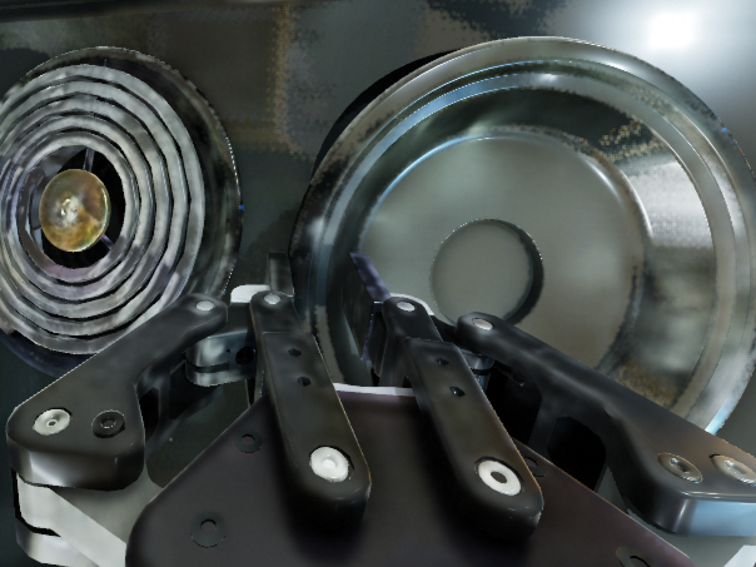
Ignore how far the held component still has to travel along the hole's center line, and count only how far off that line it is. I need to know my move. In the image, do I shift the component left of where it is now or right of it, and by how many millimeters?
Right of it, 2.1 mm

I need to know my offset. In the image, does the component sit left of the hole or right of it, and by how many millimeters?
Left of it, 2.1 mm

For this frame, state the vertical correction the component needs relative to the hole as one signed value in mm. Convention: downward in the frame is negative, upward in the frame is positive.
+32.1 mm

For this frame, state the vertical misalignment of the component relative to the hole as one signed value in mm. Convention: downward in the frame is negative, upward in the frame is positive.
-32.1 mm

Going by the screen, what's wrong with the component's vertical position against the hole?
It's low

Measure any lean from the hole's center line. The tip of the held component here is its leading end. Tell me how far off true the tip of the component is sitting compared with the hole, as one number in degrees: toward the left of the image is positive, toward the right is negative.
20°

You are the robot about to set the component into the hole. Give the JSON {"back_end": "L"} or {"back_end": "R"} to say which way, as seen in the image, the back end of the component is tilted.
{"back_end": "R"}

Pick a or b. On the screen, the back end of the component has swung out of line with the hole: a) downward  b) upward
a
